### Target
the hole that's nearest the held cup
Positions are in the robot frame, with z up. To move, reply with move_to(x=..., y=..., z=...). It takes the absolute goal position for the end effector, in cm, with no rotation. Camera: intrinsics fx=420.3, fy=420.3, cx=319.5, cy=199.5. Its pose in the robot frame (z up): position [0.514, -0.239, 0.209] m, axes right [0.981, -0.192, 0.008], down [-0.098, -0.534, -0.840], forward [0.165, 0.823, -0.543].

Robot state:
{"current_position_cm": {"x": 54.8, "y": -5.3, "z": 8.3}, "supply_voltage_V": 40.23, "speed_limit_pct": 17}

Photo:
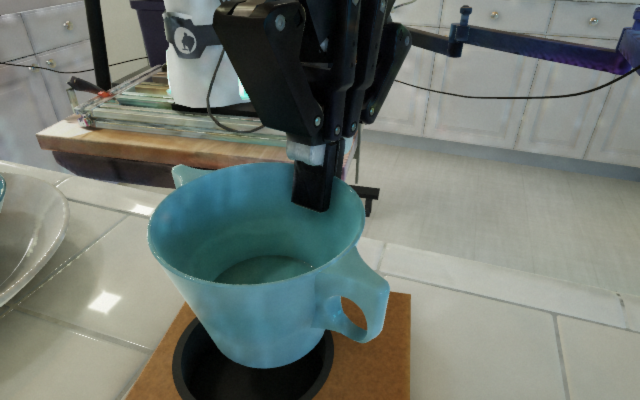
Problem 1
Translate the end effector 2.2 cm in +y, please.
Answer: move_to(x=54.8, y=-3.1, z=8.3)
